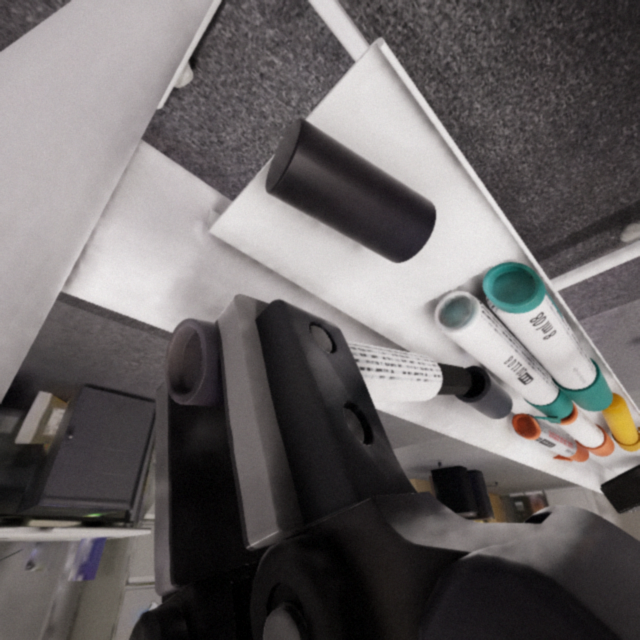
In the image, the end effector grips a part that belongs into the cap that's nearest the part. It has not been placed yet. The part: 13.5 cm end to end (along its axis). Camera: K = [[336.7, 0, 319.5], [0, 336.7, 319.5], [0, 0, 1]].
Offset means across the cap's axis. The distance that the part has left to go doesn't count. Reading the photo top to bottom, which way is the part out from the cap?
Toward the bottom
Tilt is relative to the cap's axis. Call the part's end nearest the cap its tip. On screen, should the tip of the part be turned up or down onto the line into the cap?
down
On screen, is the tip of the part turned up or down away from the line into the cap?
up
